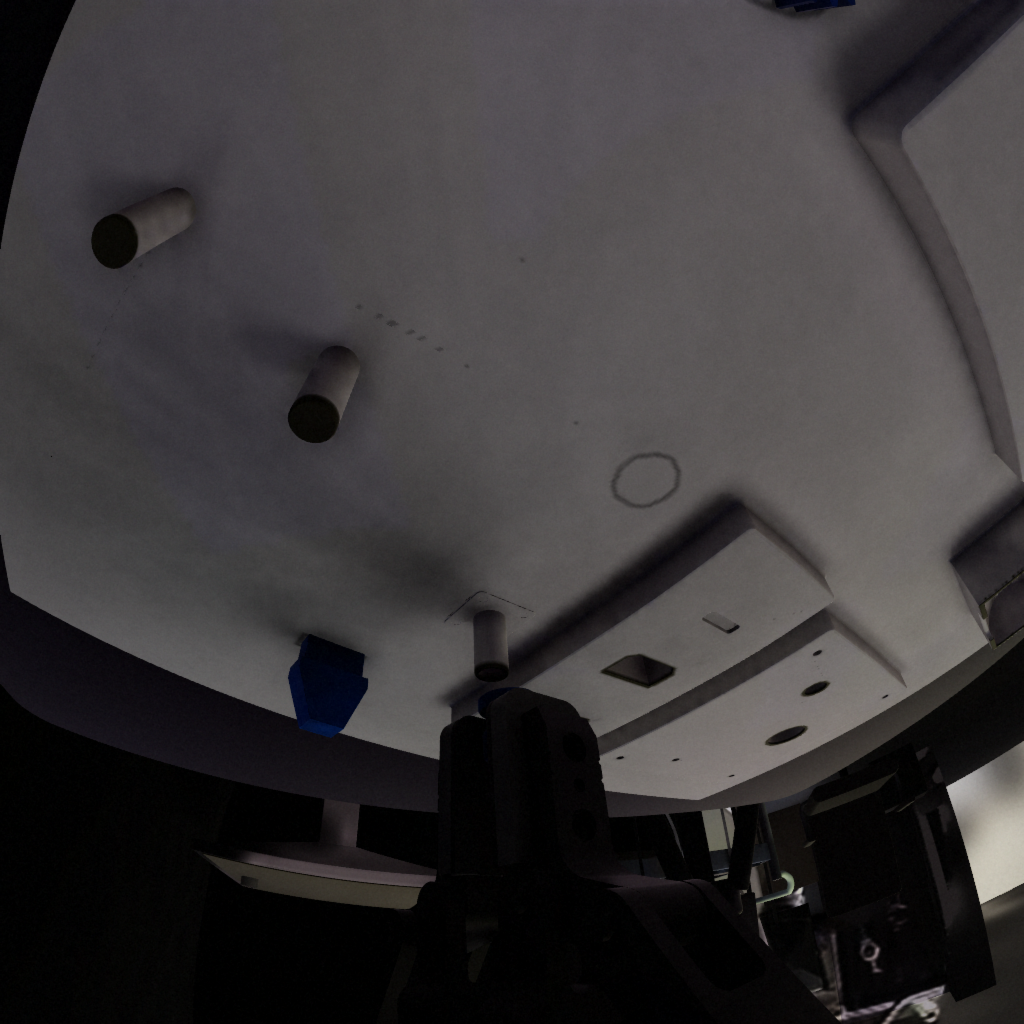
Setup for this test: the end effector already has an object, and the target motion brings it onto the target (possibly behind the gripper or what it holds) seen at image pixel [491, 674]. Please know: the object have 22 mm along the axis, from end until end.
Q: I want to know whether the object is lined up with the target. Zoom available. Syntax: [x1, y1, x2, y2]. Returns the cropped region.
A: [440, 620, 550, 730]
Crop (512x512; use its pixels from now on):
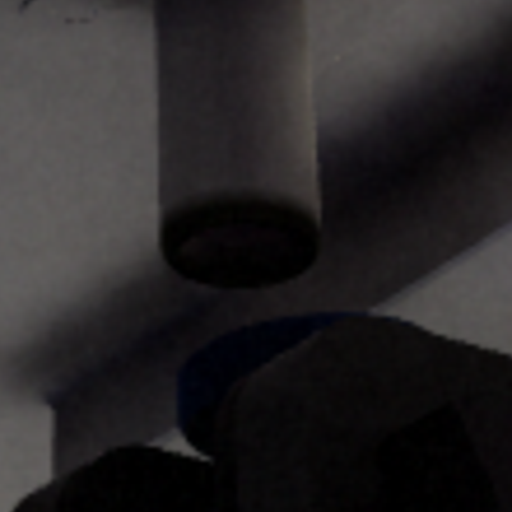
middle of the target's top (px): (241, 255)
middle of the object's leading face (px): (312, 363)
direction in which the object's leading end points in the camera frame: [-0.09, -0.73, 0.68]
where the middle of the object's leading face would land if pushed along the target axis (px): (308, 261)

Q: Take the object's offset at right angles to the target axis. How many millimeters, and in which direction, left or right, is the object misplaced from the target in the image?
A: 3.5 mm, right

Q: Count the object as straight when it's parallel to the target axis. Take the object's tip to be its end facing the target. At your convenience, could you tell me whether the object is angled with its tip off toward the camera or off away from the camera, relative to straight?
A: Toward

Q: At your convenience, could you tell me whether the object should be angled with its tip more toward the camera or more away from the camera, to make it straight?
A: Away

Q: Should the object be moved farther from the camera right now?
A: No

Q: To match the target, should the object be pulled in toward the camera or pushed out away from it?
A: Pulled in
